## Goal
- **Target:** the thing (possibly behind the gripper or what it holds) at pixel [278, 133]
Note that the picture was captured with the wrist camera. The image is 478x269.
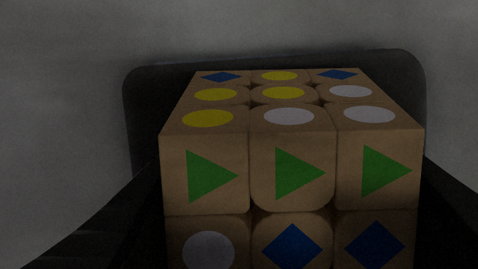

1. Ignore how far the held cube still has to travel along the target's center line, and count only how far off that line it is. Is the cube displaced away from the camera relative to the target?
Yes

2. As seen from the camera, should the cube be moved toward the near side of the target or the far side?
near

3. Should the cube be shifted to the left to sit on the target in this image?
No

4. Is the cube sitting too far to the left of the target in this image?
Yes

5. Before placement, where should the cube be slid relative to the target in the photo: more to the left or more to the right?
It should be slid more to the right.

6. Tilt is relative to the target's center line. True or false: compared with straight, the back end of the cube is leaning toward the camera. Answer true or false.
false

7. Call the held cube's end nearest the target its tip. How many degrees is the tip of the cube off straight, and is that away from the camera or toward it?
5°, toward the camera

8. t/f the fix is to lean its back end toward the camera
true

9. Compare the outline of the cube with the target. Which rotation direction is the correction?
Counterclockwise
